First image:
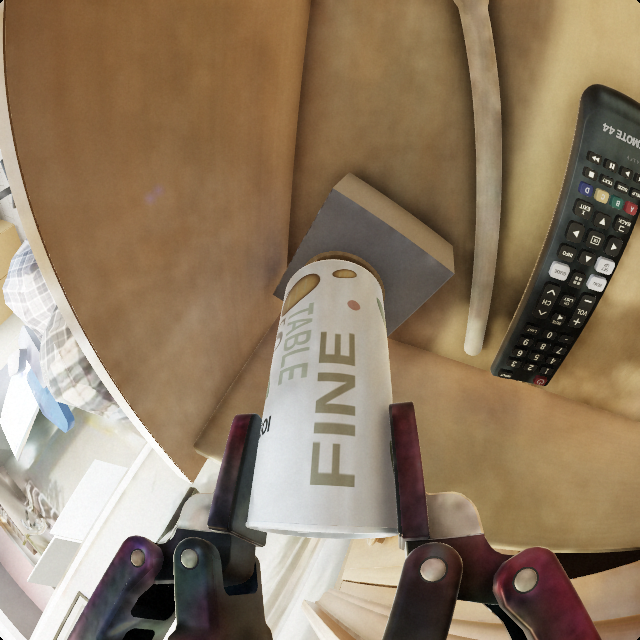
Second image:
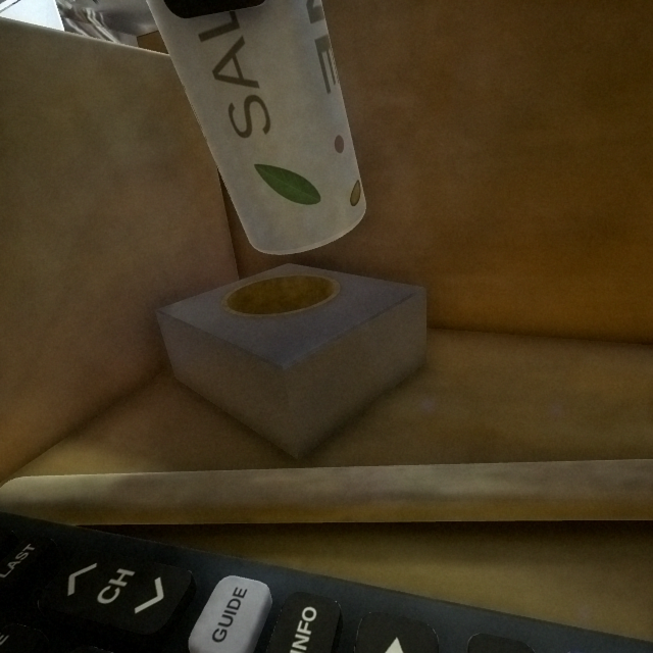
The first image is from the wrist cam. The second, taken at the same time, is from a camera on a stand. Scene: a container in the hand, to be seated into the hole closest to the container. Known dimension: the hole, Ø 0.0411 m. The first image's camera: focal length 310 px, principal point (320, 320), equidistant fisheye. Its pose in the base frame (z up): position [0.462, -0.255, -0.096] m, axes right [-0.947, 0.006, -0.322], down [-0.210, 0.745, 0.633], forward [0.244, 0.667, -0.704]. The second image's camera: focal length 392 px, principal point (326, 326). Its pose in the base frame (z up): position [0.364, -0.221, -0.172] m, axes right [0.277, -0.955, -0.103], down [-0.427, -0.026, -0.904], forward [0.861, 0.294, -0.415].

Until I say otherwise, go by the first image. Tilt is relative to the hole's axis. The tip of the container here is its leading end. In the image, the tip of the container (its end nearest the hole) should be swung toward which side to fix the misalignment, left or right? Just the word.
right
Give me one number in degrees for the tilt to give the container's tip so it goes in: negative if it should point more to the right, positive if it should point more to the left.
-16.4°
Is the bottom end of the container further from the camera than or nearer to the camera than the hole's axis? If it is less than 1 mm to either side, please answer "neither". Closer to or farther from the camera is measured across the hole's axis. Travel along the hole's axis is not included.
nearer
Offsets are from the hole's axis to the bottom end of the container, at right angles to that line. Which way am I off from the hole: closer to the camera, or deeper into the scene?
Closer to the camera.
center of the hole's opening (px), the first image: (341, 290)
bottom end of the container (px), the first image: (333, 295)
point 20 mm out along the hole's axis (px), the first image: (329, 314)
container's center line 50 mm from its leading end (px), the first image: (329, 403)
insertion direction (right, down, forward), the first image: [0.32, -0.63, 0.70]
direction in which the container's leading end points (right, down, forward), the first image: [0.06, -0.74, 0.68]
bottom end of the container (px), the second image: (308, 225)
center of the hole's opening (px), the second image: (281, 292)
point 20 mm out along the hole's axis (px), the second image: (272, 240)
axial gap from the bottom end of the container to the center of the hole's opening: 25.2 mm
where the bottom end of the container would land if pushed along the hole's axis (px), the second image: (316, 295)
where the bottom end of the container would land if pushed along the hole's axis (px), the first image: (348, 265)
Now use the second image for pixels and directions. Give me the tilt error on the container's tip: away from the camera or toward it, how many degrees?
Away from the camera, 12.2°
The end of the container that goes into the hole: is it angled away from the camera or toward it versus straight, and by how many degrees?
Away from the camera, 12.2°
